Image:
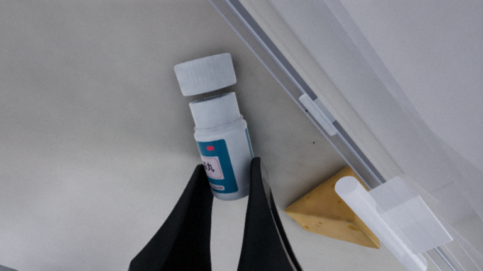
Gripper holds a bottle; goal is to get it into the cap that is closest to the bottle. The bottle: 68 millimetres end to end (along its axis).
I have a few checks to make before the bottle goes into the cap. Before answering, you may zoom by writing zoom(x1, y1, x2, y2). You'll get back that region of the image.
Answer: zoom(130, 30, 290, 190)
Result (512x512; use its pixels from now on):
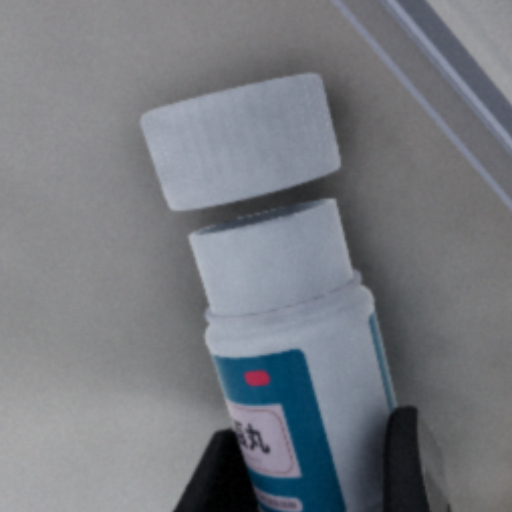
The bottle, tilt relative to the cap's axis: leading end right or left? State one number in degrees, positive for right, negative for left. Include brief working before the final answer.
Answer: Leading end at (262, 216)
50 mm back along its center line: (321, 432)
If it were straight, that would be at (322, 425)
The difference has a component of 2.6 px left
At about 4.35 px/mm, that's 2.6 / 4.35 = 0.6 mm
Its back end leans asin(0.6 / 50) = 1° that way, so its leading end points right
So: +1
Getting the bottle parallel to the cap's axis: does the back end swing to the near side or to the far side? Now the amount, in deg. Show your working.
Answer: Leading end at (262, 216)
50 mm back along its center line: (321, 432)
If it were straight, that would be at (322, 425)
The difference has a component of 7.6 px to the near side
At about 2.07 px/mm, that's 7.6 / 2.07 = 3.7 mm
Its back end leans asin(3.7 / 50) = 4° that way, so its leading end points to the far side
So: Far side, 4 degrees
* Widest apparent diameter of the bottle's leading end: 151 px
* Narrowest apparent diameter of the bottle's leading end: 11 px
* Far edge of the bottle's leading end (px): (261, 212)
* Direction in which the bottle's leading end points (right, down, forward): [-0.22, -0.93, -0.29]
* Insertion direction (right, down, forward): [-0.22, -0.91, -0.36]
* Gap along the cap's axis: 6.0 mm
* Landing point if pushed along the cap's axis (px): (254, 187)
